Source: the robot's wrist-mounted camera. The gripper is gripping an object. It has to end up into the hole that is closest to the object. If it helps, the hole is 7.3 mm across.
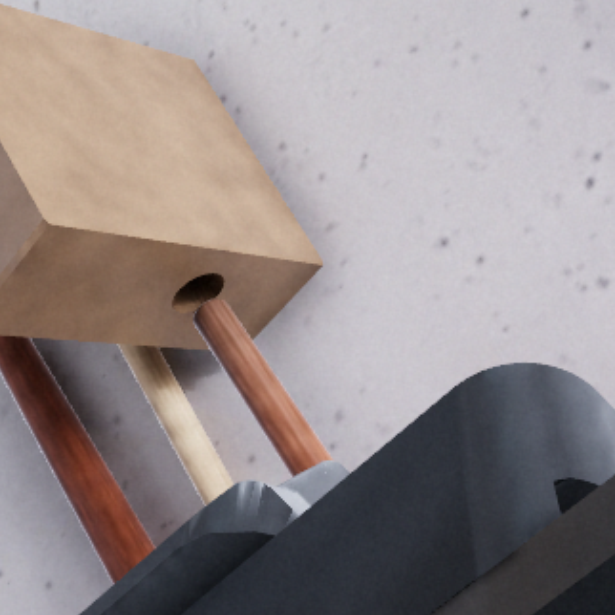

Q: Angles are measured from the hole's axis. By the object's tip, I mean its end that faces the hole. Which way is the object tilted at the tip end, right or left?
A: Left
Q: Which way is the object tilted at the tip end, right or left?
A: Left
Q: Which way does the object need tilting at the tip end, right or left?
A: Right
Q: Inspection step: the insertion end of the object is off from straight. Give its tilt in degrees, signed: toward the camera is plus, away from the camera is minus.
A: 5°
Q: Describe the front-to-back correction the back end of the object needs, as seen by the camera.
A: Leaning toward the camera
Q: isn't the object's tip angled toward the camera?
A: yes
